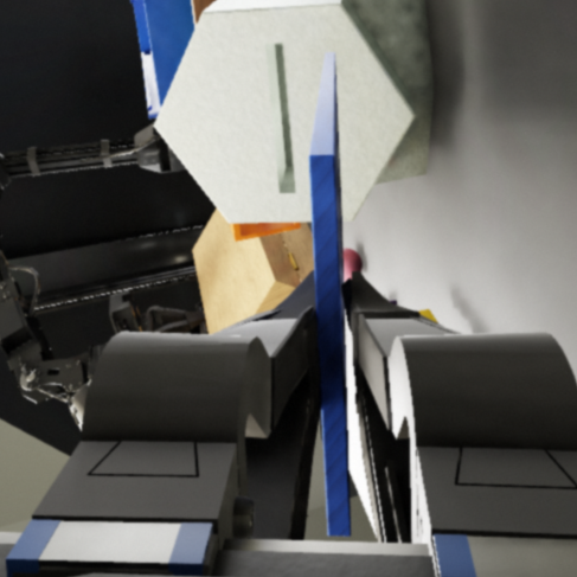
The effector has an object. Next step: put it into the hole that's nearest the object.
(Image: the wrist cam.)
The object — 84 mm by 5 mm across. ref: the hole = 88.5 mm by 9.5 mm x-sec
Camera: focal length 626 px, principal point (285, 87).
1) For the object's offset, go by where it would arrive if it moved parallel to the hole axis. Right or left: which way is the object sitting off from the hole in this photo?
right

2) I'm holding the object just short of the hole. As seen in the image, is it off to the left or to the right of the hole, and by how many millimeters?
To the right, 29 mm

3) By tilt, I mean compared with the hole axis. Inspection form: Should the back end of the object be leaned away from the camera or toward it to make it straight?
The back end should be leaned 9° away from the camera.

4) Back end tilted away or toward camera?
toward

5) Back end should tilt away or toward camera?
away

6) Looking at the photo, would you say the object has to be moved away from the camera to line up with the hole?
Yes

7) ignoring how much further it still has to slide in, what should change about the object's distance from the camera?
make it farther

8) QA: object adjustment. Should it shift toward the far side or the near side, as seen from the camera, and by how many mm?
Far side, 9 mm
